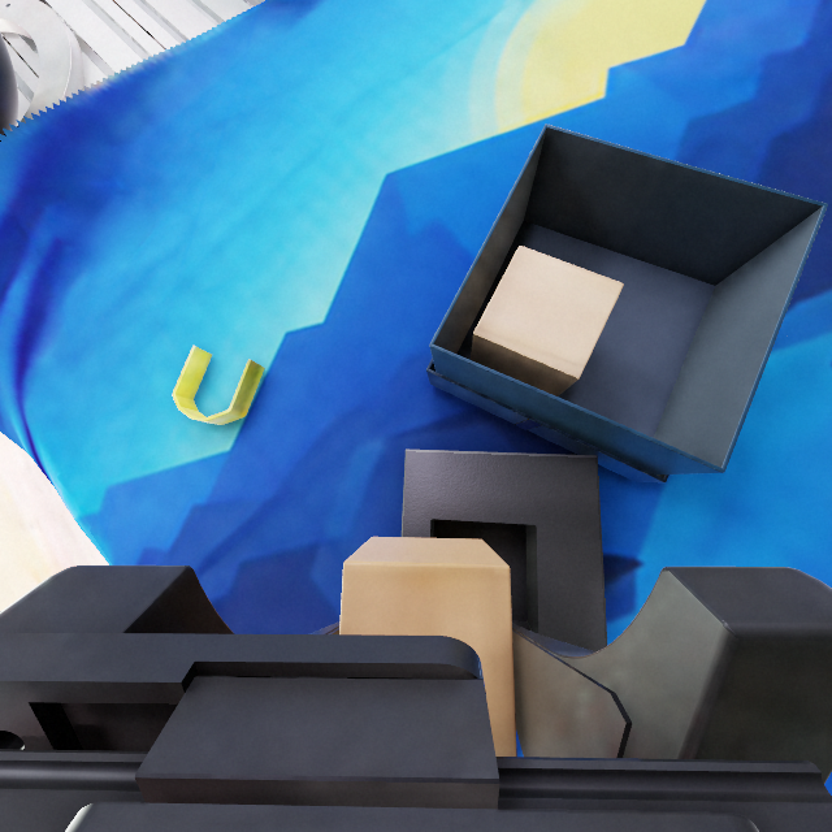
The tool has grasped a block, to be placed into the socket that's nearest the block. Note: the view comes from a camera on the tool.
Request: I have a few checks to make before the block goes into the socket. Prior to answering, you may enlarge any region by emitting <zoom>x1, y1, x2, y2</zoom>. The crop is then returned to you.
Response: <zoom>240, 450, 590, 800</zoom>
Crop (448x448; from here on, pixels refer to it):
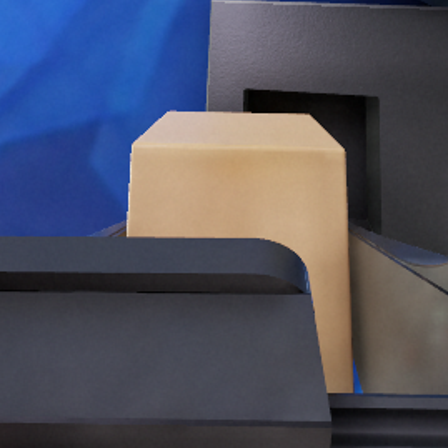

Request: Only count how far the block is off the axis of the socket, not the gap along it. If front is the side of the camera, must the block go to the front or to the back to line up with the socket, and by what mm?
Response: To the front, 5 mm.

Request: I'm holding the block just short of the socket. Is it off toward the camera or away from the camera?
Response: It's off away from the camera.

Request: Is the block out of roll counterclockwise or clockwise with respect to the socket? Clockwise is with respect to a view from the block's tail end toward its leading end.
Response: Counterclockwise

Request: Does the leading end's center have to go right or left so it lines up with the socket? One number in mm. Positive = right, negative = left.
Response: +30

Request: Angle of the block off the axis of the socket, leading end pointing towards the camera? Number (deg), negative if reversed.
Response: -1

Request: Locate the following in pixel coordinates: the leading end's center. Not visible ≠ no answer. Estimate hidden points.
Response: [237, 192]

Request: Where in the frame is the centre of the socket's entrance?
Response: [309, 165]

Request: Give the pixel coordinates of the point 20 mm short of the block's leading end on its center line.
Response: [237, 211]

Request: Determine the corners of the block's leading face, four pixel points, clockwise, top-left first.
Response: [167, 110], [310, 113], [314, 280], [160, 275]

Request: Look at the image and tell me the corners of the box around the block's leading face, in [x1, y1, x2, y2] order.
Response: [160, 110, 314, 280]

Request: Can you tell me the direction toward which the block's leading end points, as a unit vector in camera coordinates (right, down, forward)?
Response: [0.03, 0.20, 0.98]

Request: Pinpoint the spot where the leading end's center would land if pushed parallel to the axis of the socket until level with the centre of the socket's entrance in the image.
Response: [242, 172]
